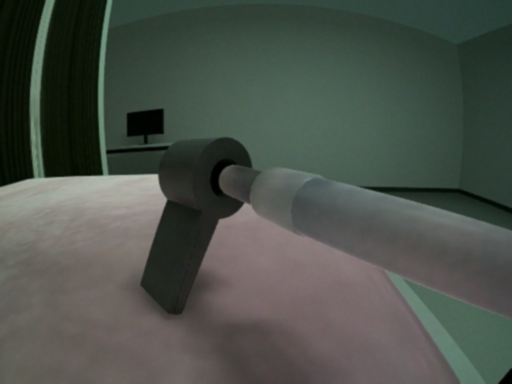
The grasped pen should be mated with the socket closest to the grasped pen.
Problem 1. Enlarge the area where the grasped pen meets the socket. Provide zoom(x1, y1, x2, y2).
zoom(180, 90, 350, 260)
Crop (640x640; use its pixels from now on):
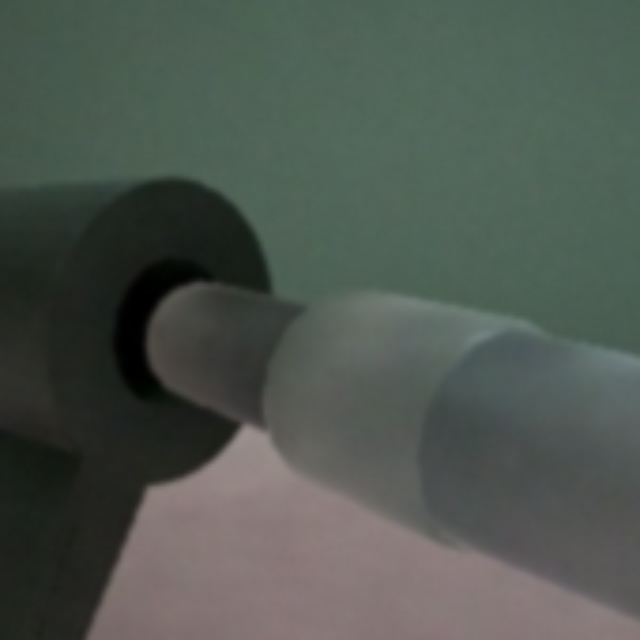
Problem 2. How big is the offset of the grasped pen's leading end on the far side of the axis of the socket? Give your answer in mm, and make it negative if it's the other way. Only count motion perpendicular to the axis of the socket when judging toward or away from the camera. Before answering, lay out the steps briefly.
Leading end at (190, 336), socket at (173, 333)
Gap along the axis ≈ 3.3 mm
Pushed straight in, it lands at (165, 333)
Its miss has a component of 7.8 px toward the camera
Scale that way ≈ 7.6 px/mm
Offset = 7.8 / 7.6 = 1.0 mm
=> -1.0
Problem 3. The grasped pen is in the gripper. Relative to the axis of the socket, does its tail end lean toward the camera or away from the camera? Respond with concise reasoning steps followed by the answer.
Leading end at (190, 336)
30 mm back along its center line: (432, 417)
If it were straight, that would be at (484, 383)
The difference has a component of 37.1 px toward the camera
At about 6.57 px/mm, that's 37.1 / 6.57 = 5.6 mm
Its tail end leans asin(5.6 / 30) = 11° that way, so its leading end points away from the camera
=> toward
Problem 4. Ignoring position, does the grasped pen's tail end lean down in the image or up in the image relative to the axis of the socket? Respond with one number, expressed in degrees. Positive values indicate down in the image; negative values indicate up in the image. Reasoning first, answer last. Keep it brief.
Leading end at (190, 336)
30 mm back along its center line: (432, 417)
If it were straight, that would be at (484, 383)
The difference has a component of 40.0 px down in the image
At about 14.45 px/mm, that's 40.0 / 14.45 = 2.8 mm
Its tail end leans asin(2.8 / 30) = 5° that way, so its leading end points up in the image
=> 5
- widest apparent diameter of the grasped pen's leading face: 113 px
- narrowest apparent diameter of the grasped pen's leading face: 93 px
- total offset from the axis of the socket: 1.0 mm
